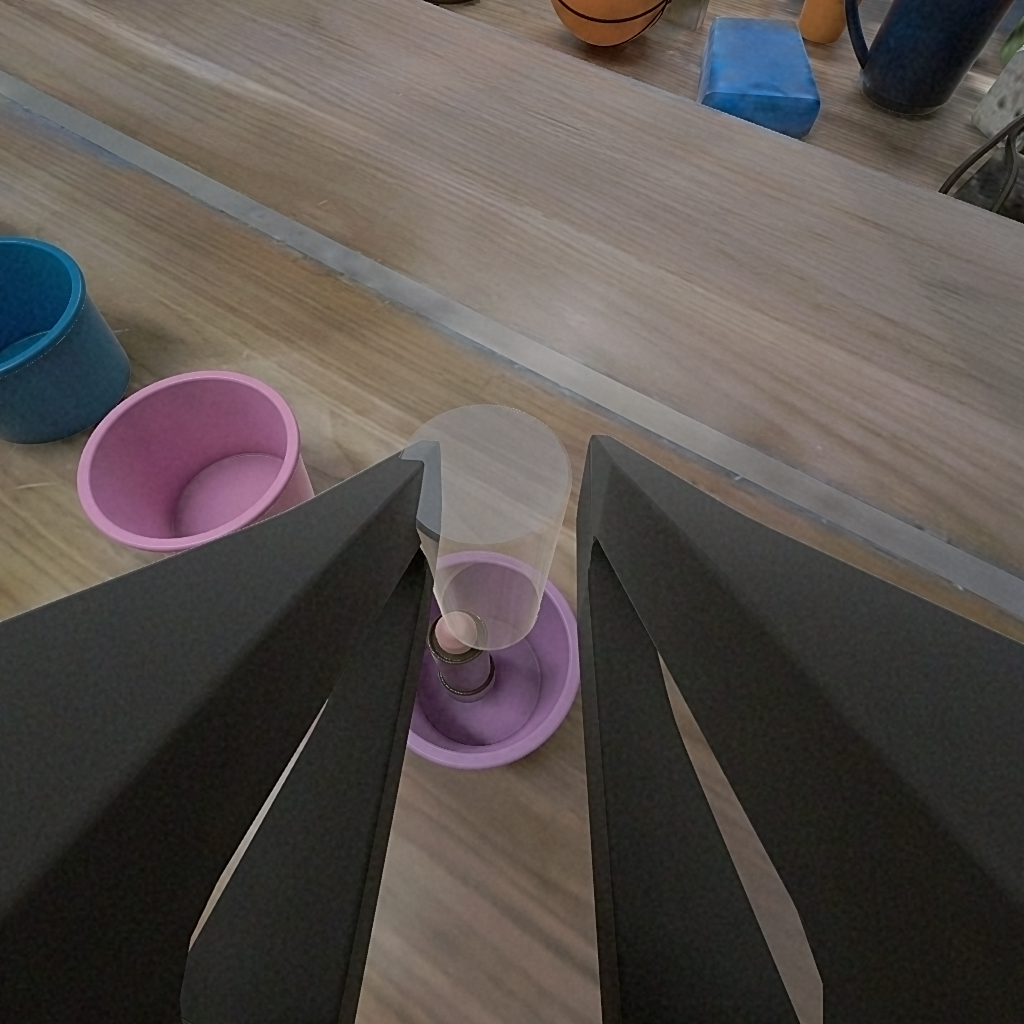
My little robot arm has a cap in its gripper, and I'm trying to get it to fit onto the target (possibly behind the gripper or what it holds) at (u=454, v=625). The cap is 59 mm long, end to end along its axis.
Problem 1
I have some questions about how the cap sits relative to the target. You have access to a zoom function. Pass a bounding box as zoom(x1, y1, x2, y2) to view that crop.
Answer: zoom(420, 540, 590, 710)
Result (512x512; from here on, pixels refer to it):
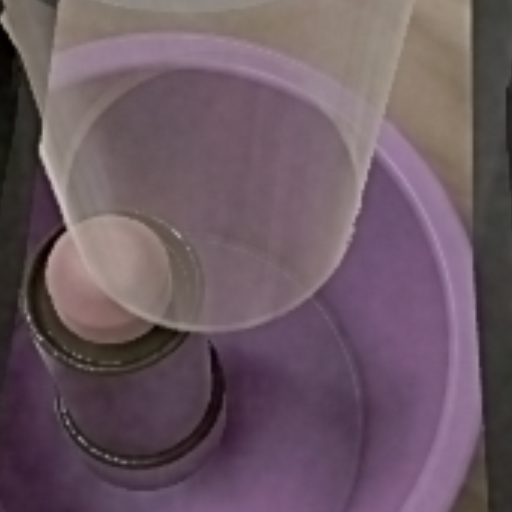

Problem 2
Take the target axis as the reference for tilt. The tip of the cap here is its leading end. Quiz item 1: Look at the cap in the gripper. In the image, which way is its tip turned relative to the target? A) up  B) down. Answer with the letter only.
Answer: A

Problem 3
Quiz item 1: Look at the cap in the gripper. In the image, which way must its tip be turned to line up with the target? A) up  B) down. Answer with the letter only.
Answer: B

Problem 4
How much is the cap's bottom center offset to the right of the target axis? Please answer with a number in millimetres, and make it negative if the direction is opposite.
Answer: 9.0

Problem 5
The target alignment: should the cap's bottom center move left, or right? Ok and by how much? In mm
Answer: 9.0 mm left

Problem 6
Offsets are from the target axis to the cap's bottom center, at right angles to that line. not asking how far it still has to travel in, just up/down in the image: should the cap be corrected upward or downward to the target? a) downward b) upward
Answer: b

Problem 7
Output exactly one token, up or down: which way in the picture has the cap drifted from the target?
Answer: down
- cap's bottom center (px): (212, 193)
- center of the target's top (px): (104, 257)
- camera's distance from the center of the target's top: 14.2 cm
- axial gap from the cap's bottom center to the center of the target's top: 24.8 mm
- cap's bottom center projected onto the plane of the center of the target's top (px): (212, 284)
